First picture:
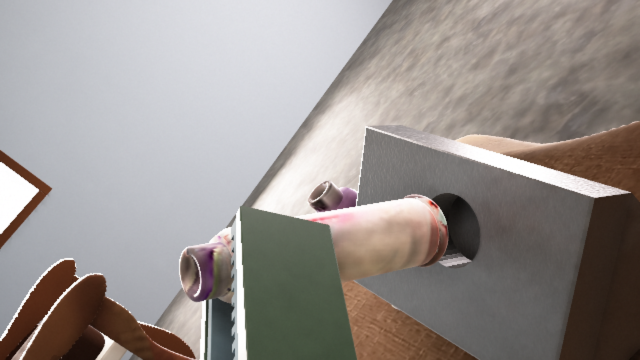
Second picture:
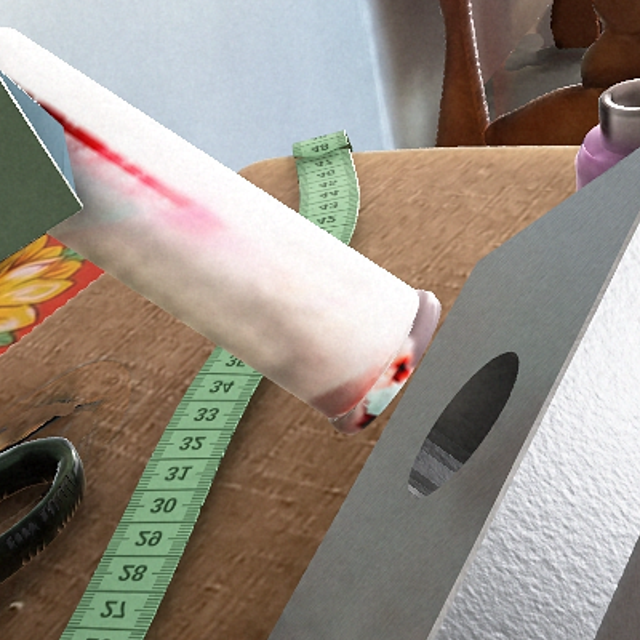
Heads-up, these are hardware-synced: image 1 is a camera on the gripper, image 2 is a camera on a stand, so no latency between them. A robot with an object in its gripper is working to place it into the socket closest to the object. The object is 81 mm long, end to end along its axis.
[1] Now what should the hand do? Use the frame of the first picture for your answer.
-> Shift the object 2 mm toward the bottom of the picture and 1 mm away from the viewer. Then slide it straight in.
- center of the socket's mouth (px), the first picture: [449, 230]
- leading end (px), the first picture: [421, 230]
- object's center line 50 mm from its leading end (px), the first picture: [292, 251]
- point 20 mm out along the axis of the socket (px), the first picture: [405, 237]
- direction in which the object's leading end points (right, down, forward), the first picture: [0.80, -0.07, 0.60]
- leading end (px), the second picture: [392, 367]
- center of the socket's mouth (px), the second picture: [462, 424]
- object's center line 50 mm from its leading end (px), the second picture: [96, 165]
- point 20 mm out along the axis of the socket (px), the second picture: [352, 345]
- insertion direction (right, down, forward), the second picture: [0.81, 0.57, 0.16]
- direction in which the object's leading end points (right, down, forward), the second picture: [0.82, 0.55, 0.17]
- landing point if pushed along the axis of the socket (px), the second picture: [467, 422]
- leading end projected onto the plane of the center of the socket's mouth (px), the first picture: [450, 225]
